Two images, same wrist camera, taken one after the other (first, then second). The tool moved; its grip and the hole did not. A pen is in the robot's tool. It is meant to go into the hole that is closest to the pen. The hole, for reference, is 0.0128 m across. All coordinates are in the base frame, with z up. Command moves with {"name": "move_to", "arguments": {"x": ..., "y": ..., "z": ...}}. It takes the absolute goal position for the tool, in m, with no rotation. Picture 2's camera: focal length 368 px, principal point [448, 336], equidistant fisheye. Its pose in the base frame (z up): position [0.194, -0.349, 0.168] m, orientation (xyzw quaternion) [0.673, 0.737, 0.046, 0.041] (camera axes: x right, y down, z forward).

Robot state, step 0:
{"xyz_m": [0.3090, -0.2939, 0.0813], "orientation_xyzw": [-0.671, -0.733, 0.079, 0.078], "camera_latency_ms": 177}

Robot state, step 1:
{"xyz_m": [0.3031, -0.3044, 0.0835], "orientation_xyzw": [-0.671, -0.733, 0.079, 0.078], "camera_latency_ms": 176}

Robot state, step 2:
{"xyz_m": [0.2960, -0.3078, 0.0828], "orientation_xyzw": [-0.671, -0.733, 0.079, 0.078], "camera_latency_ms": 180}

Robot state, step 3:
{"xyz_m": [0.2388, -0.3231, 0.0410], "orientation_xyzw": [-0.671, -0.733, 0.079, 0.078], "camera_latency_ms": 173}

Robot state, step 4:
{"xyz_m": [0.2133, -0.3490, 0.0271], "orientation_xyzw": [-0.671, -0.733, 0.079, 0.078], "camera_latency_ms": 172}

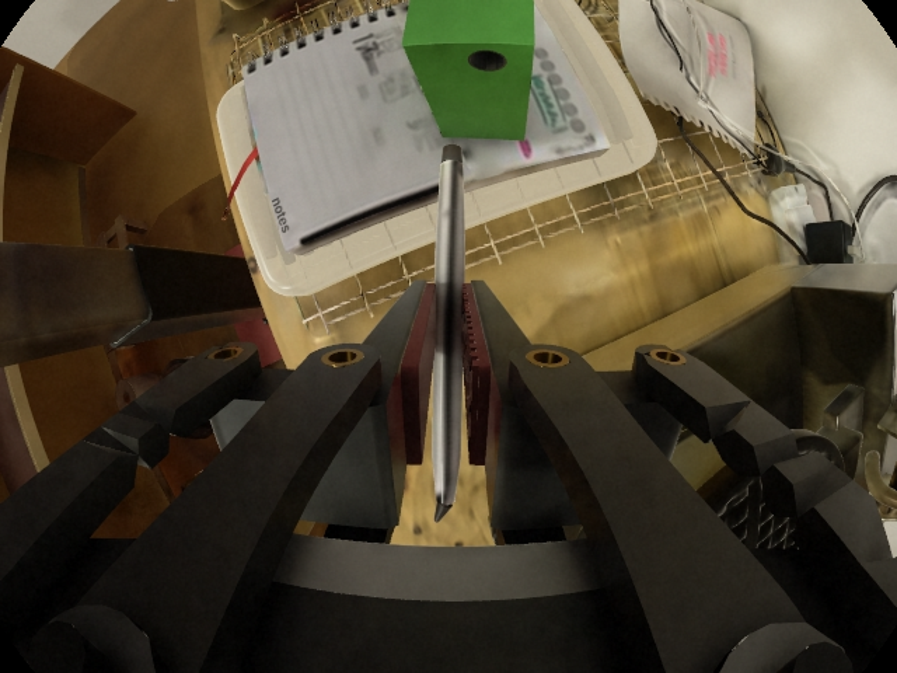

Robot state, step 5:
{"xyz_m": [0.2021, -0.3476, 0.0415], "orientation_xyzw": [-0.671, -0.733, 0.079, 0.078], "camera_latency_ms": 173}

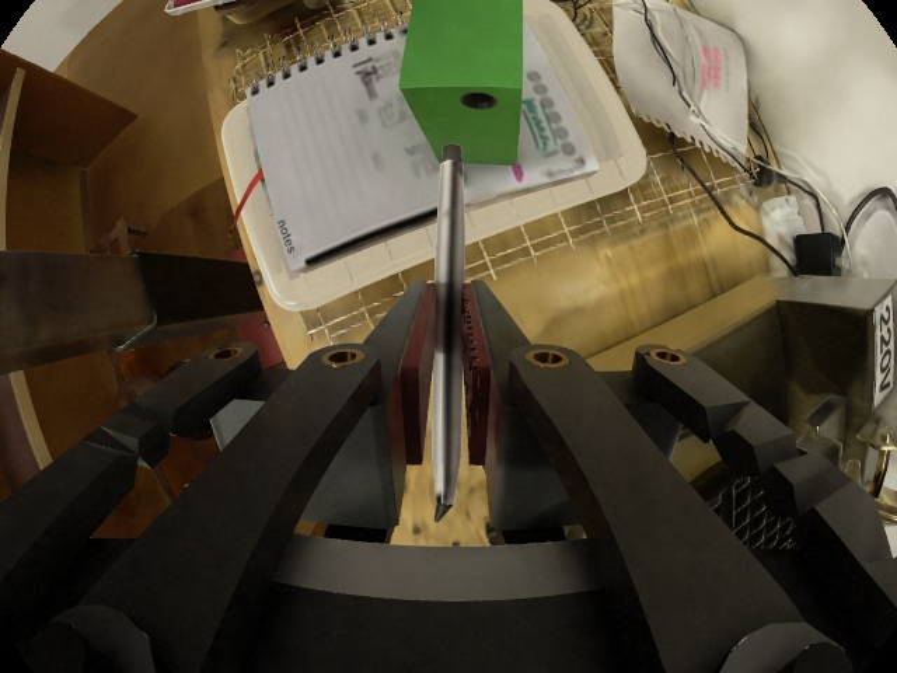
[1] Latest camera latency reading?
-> 173 ms
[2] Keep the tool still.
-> {"name": "move_to", "arguments": {"x": 0.2021, "y": -0.3476, "z": 0.0415}}
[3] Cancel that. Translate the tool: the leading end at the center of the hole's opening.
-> {"name": "move_to", "arguments": {"x": 0.1778, "y": -0.3391, "z": 0.0373}}
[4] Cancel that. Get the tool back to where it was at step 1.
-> {"name": "move_to", "arguments": {"x": 0.3031, "y": -0.3044, "z": 0.0835}}
